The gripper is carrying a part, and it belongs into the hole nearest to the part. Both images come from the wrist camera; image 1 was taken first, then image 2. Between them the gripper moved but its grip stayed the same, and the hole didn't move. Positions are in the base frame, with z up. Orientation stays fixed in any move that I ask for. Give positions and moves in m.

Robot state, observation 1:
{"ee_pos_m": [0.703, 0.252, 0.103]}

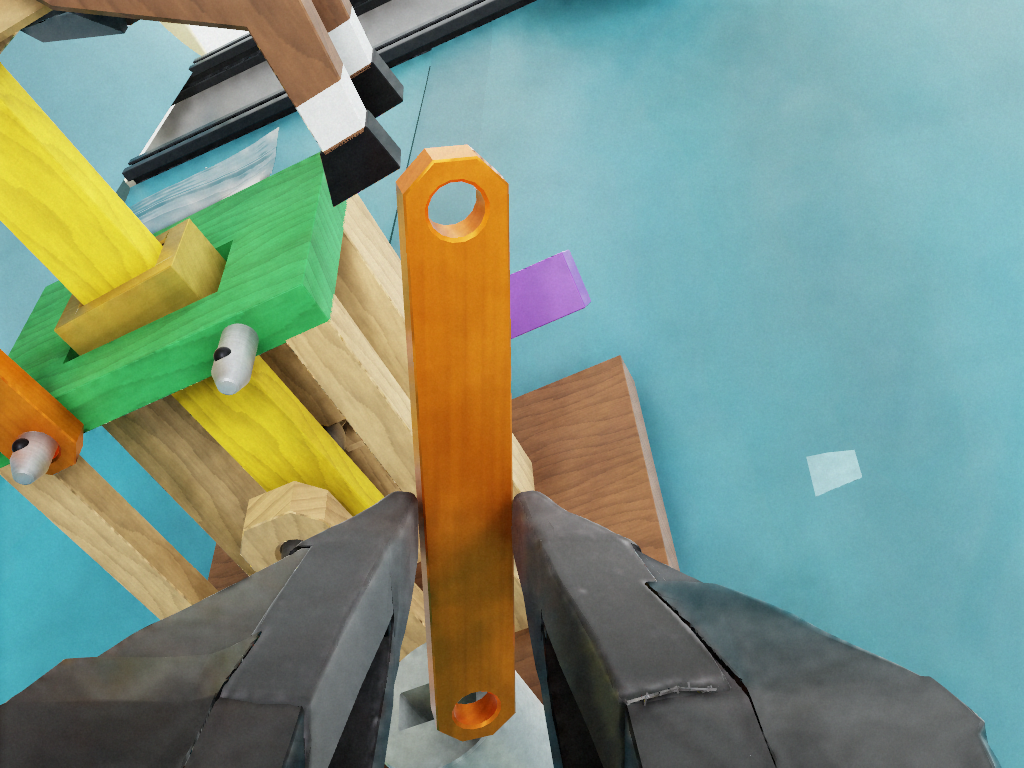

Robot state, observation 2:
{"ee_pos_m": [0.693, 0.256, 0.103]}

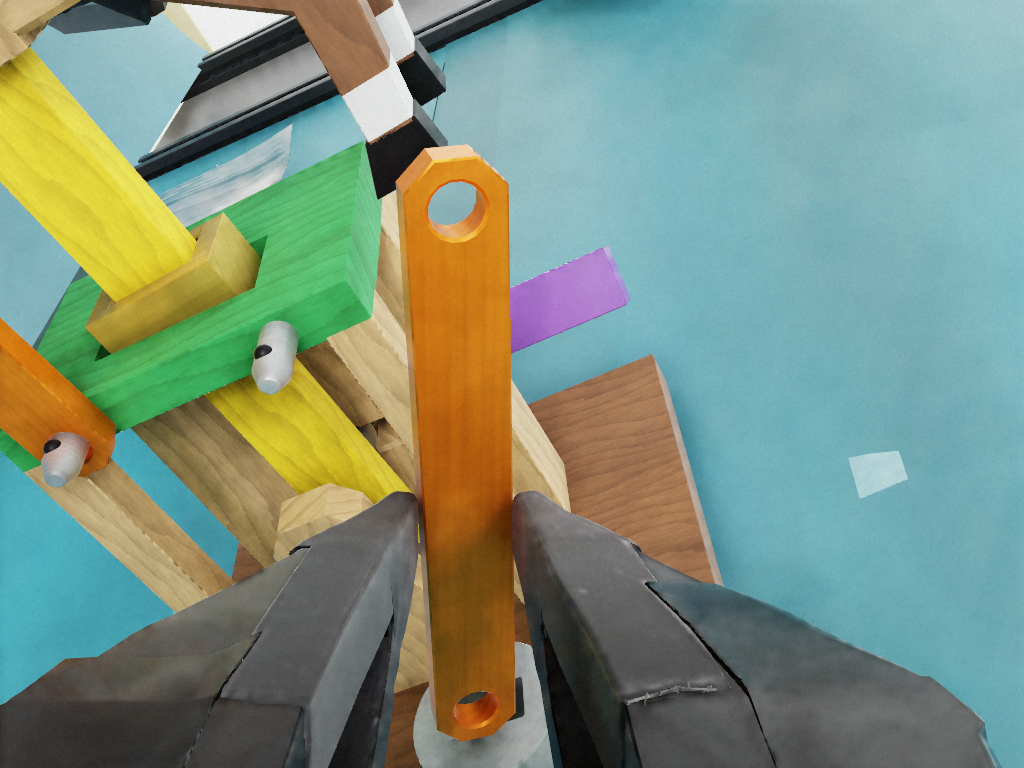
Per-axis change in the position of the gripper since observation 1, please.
[-0.010, 0.004, 0.000]

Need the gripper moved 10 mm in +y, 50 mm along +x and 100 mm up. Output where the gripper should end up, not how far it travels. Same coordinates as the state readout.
[0.743, 0.266, 0.203]

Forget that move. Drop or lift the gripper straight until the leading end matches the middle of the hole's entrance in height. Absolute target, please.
[0.693, 0.256, 0.099]
